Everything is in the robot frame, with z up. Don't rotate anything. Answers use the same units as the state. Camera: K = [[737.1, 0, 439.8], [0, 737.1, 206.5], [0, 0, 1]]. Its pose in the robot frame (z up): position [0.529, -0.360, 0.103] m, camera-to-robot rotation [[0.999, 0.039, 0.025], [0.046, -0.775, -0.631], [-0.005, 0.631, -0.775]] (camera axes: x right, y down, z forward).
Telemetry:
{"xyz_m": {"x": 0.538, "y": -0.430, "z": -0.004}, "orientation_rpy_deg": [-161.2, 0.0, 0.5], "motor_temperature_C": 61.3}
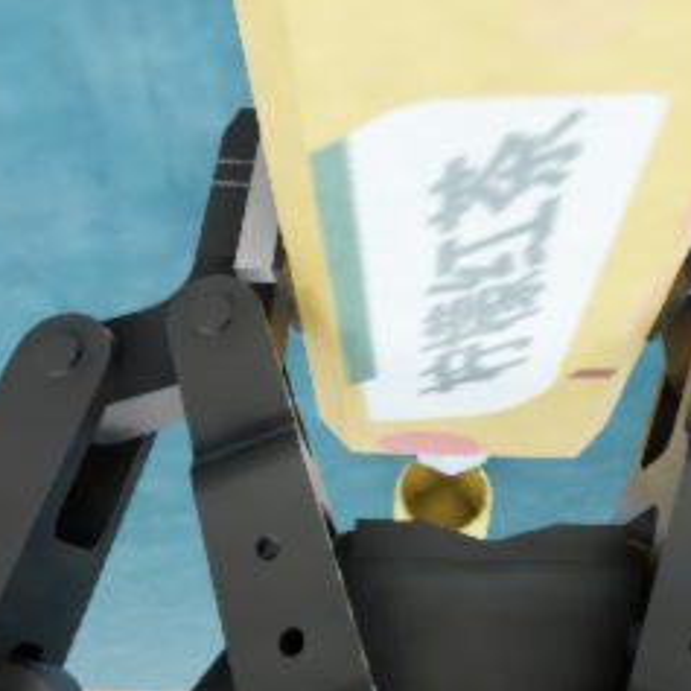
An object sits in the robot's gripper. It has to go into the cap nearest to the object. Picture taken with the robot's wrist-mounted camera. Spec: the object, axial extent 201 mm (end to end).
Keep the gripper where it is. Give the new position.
{"x": 0.538, "y": -0.430, "z": -0.004}
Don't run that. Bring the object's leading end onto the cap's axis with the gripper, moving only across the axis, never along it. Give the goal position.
{"x": 0.538, "y": -0.430, "z": -0.007}
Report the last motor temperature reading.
61.3 C
